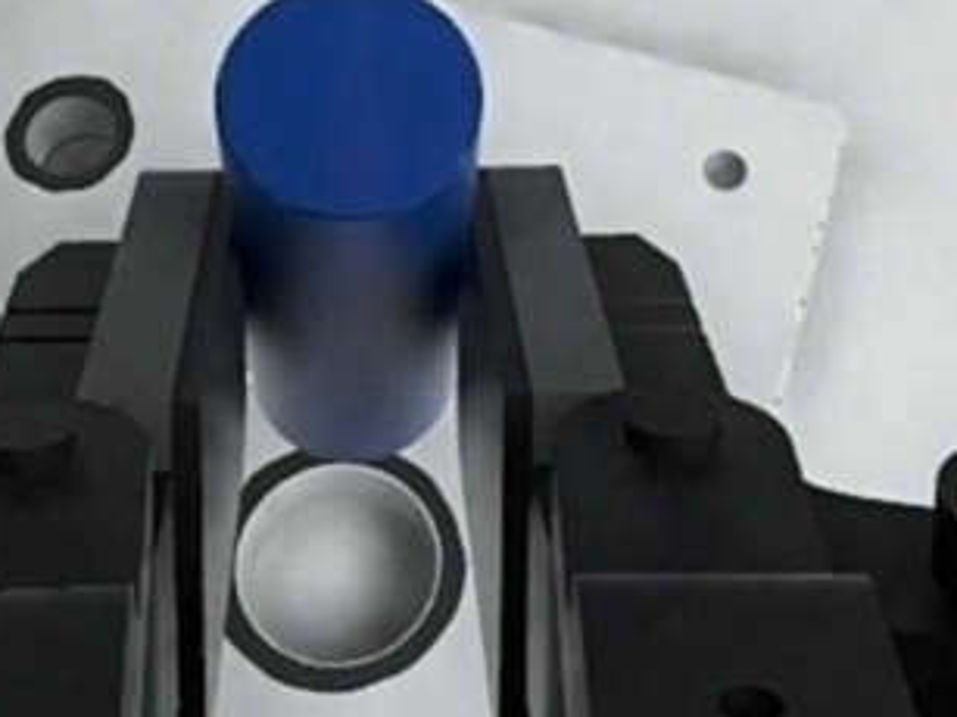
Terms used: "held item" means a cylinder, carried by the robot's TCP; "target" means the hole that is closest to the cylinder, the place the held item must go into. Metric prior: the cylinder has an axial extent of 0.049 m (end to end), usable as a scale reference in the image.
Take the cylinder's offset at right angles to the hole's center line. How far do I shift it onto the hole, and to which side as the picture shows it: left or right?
4 mm to the left

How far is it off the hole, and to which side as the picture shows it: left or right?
4 mm to the right

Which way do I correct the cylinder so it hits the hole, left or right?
left

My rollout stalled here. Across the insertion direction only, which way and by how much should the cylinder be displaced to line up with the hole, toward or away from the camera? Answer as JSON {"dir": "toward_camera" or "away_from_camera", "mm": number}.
{"dir": "toward_camera", "mm": 7}

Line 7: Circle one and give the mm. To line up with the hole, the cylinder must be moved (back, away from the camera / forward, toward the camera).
Forward, toward the camera, 7 mm

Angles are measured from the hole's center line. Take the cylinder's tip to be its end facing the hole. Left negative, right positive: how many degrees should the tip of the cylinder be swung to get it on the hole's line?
3°

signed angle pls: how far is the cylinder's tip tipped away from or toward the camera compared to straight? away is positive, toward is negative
+4°

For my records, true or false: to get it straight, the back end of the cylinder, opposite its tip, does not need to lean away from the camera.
False
